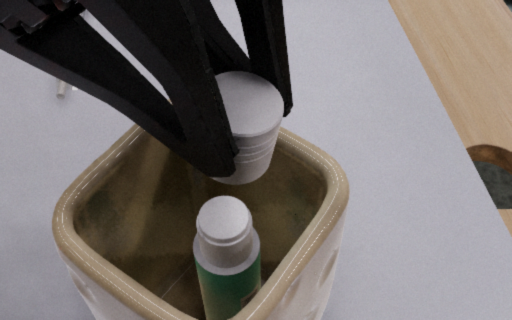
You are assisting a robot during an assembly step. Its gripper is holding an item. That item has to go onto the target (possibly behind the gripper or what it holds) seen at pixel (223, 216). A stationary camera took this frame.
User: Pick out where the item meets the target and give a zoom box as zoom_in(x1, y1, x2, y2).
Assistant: zoom_in(110, 90, 310, 290)
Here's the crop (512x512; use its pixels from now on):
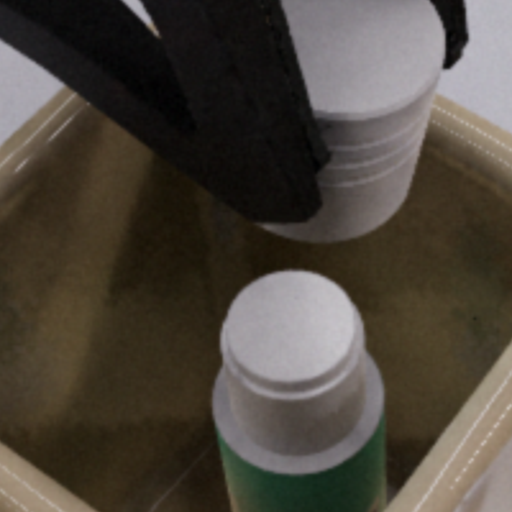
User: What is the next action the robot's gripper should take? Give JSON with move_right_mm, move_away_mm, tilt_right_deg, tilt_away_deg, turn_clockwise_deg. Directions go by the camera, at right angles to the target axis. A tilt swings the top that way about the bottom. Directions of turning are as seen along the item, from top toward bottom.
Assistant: {"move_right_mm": -4.7, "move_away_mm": -11.2, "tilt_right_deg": -8, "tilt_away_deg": 2, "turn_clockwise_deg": 0}
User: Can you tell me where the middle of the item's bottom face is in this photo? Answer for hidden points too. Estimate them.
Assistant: (314, 161)
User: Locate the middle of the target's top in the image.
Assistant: (291, 324)
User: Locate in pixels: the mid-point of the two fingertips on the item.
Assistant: (357, 121)
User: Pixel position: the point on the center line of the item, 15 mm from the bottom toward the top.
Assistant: (326, 85)
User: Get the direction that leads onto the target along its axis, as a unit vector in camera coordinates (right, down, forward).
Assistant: [0.01, 0.61, 0.79]
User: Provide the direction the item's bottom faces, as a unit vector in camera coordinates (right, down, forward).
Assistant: [-0.13, 0.59, 0.80]
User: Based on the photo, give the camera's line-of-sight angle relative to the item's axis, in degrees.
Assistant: 37°
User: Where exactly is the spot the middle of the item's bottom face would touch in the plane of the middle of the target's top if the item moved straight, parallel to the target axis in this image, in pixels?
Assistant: (320, 252)
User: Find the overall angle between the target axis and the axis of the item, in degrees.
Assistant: 8°
